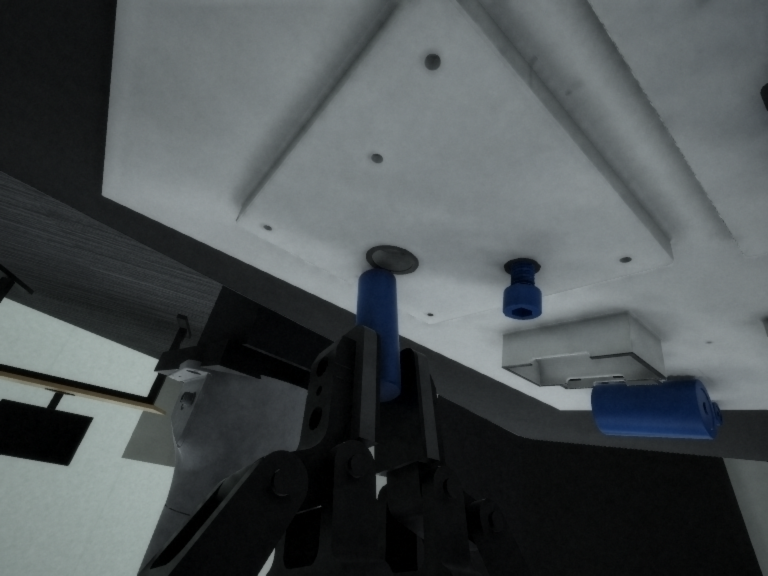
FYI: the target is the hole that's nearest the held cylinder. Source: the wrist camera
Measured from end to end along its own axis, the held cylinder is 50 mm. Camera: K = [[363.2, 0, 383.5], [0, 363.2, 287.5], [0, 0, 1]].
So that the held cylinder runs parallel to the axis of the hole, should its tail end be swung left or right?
Left

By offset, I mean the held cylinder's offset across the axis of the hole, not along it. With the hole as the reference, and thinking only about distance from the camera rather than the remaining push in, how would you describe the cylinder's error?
Further from the camera than the target

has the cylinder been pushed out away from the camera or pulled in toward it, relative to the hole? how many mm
pushed out away from the camera, 9.8 mm

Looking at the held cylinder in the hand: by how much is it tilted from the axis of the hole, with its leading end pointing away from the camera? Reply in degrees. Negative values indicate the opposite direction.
17

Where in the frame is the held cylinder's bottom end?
[377, 281]

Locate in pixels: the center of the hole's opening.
[392, 261]

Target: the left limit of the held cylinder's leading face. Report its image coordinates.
[358, 279]

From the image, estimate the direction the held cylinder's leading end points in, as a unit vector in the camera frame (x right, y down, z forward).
[-0.02, -0.73, 0.68]

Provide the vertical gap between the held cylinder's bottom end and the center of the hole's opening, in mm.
5.2 mm

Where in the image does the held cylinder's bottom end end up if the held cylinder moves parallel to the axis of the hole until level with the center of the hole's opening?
[379, 270]

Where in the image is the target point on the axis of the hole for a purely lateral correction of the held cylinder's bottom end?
[389, 272]
